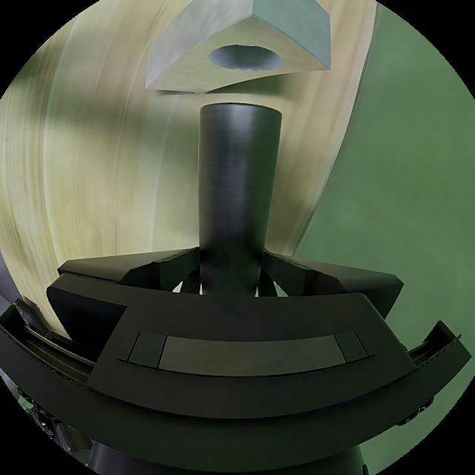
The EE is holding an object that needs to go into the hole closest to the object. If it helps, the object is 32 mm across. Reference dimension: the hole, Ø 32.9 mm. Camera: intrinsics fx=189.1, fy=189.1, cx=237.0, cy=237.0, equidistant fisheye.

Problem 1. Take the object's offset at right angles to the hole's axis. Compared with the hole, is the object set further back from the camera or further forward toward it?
Further forward
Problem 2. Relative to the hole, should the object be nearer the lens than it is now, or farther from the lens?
Farther
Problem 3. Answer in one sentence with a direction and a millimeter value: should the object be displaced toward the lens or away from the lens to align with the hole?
It should be displaced 11.3 mm away from the lens.
